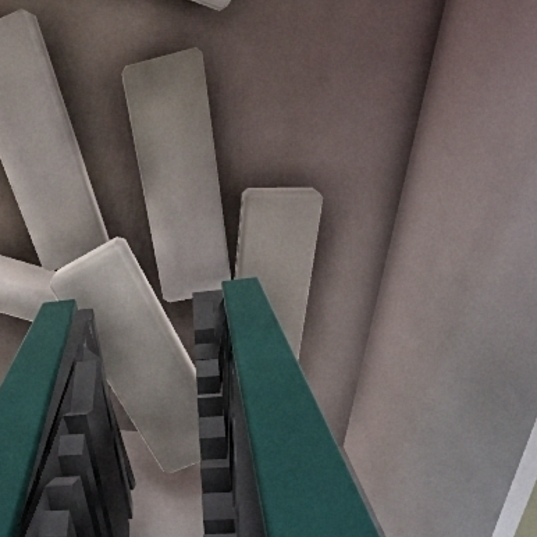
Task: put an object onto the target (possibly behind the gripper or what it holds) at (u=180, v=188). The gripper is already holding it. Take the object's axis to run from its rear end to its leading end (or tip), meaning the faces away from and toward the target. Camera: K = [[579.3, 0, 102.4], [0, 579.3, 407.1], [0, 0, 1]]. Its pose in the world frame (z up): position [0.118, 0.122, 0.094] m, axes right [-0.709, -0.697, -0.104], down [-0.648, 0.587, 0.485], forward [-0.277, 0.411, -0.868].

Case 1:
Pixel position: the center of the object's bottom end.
[146, 355]

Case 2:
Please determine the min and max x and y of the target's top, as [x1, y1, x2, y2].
[118, 44, 233, 305]

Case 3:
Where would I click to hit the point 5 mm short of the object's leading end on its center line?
[144, 370]

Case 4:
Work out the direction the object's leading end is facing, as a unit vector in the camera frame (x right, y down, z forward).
[0.12, -0.48, 0.87]

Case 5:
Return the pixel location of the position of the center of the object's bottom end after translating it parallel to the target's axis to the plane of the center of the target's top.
[149, 324]

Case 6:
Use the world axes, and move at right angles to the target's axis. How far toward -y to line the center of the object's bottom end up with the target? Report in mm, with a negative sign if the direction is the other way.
17

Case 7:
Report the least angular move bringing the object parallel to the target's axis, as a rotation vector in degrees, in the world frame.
[1, -1, 0]

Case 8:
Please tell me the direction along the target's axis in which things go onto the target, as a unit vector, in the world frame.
[0.00, 0.00, -1.00]

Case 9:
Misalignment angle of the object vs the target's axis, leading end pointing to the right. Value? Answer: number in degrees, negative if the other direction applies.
1

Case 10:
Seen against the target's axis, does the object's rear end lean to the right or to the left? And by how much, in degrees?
Left, 1°

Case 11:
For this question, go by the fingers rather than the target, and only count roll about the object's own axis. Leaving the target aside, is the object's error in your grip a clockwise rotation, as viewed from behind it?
No

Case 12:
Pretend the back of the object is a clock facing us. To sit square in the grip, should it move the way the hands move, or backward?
It should move the way the hands move, 21°.

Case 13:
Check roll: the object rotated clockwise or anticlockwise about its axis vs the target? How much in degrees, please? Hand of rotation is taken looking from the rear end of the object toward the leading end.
Anticlockwise, 17°

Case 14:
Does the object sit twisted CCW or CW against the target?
It sits twisted 17° CCW.

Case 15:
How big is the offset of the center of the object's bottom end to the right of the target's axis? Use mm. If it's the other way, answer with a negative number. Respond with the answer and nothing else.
-4

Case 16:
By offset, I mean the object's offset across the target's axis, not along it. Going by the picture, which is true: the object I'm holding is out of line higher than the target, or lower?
lower

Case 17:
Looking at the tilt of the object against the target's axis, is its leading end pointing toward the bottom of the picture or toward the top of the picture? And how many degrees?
0°

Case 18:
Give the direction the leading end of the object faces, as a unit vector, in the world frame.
[-0.01, -0.01, -1.00]

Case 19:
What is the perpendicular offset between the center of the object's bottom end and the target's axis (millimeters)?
20 mm
